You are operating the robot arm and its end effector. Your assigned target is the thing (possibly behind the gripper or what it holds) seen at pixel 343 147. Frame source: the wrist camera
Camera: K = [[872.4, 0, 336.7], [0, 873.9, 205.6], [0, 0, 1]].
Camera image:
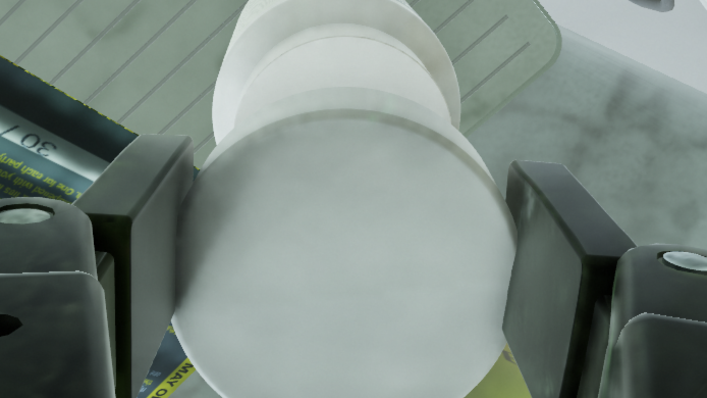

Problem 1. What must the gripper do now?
Tilt the grasped cap's tail end 3 degrees right and 2 degrees away from the camera, pivoting on its leading end. Shift the grasped cap 3 mm right and 4 mm towards the camera. Then slide it straight on.
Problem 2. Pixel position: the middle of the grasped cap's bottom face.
(343, 244)
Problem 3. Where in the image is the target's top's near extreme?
(324, 36)
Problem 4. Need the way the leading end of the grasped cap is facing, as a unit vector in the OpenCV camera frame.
[0.01, -0.32, 0.95]
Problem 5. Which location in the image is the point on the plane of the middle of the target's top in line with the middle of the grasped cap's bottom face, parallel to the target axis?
(332, 168)
